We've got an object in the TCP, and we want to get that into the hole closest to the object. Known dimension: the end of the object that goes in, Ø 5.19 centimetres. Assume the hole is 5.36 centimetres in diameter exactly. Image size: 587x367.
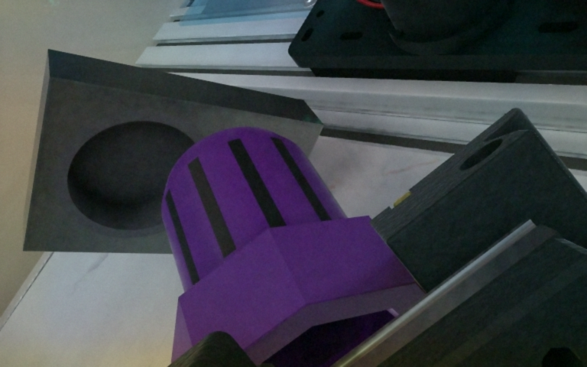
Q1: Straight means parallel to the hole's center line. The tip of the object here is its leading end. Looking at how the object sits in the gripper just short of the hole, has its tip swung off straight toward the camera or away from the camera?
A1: Its tip has swung 3° toward the camera.
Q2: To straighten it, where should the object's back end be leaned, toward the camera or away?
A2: It should be leaned toward the camera.
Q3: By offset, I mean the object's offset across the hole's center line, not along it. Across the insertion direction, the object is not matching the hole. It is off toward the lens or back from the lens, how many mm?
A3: Toward the lens, 14.6 mm.
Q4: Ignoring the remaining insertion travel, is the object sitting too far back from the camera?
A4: No.
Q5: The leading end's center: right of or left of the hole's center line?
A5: Right
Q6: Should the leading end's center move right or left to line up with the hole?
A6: Left
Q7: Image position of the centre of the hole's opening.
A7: [139, 179]
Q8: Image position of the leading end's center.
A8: [233, 183]
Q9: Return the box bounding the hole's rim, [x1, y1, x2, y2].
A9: [67, 121, 204, 230]
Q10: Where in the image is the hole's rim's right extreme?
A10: [202, 157]
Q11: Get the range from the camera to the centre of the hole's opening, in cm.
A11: 21.9 cm
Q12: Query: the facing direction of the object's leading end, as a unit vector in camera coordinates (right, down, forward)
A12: [-0.37, -0.62, 0.69]
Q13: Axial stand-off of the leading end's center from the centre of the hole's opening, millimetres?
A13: 39.9 mm
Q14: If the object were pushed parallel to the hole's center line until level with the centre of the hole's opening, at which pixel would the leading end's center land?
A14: [205, 124]
